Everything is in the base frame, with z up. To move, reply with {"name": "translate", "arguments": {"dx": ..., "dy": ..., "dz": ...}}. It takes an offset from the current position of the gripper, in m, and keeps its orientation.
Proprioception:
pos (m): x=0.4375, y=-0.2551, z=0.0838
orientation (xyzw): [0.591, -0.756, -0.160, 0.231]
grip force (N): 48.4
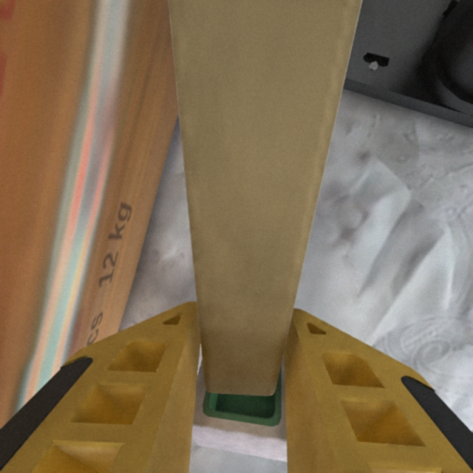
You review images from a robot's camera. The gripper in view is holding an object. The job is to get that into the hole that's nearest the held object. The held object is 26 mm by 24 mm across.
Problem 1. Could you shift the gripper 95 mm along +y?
{"name": "translate", "arguments": {"dx": 0.0000, "dy": 0.0950, "dz": 0.0000}}
